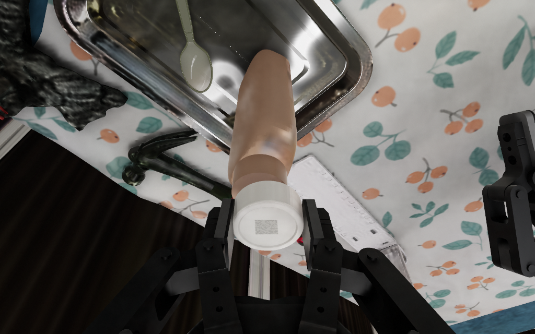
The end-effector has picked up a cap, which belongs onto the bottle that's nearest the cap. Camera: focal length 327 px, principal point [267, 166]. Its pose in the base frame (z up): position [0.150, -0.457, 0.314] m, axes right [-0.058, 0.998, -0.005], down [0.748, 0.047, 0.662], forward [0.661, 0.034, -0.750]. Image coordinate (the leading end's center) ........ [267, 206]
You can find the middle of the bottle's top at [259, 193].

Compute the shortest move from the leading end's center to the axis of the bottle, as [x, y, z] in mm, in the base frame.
[4.0, -5.0, 0.0]
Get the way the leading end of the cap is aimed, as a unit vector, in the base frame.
[0.08, -0.01, -1.00]
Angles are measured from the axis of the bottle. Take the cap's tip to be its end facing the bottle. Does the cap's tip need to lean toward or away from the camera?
It needs to lean toward the camera.
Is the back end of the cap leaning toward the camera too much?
Yes
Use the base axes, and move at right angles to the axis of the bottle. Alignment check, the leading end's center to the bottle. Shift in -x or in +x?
+x
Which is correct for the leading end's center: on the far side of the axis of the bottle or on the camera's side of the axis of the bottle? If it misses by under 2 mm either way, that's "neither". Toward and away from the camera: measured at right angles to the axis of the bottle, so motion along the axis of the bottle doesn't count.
camera's side
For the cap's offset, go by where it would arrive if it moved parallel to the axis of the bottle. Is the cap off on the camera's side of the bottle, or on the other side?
the camera's side
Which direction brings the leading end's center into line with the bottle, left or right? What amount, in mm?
left, 5.1 mm
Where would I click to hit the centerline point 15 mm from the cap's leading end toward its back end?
[267, 224]
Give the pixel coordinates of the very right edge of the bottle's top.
[288, 194]
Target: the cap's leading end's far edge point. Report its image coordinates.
[267, 229]
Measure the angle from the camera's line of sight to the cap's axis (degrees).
44°
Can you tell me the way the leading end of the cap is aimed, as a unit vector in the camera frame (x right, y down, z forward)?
[0.00, -0.60, 0.80]
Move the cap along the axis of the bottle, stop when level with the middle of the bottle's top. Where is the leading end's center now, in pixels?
[267, 189]
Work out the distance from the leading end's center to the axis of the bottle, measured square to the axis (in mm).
6.4 mm
